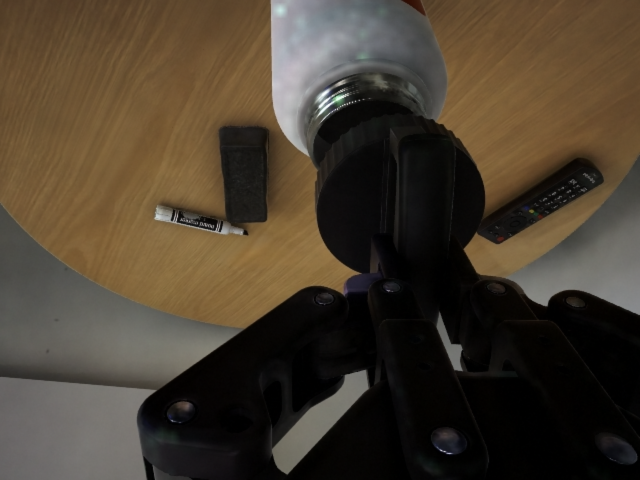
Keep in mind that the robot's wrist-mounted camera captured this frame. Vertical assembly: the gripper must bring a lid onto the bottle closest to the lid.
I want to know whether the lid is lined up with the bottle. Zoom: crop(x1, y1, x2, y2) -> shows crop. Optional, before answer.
crop(220, 70, 600, 450)
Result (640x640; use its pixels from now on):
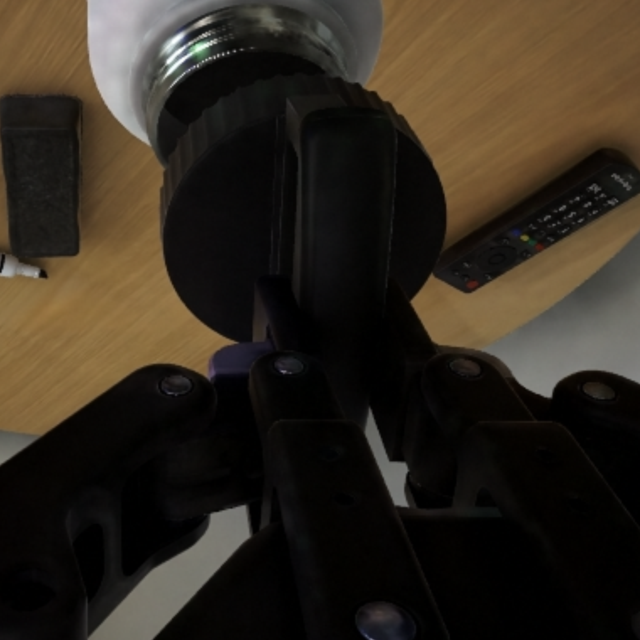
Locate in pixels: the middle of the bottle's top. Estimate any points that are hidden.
(250, 130)
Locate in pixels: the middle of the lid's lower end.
(291, 200)
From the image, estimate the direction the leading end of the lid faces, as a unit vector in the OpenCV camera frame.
[-0.02, -0.57, 0.82]
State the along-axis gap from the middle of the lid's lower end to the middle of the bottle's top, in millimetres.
29
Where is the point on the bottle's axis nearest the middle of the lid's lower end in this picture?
(265, 206)
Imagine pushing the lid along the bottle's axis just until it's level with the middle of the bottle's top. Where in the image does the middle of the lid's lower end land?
(274, 123)
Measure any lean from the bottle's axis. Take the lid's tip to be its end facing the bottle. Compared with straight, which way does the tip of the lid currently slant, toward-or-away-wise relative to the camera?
Away from the camera
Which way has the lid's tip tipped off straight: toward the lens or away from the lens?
Away from the lens, by 19°.
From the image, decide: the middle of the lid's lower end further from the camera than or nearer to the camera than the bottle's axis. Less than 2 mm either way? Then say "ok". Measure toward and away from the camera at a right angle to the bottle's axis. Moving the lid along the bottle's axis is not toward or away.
ok
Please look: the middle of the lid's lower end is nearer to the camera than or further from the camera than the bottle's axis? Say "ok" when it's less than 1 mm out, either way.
ok
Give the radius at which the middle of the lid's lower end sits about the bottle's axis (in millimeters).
7
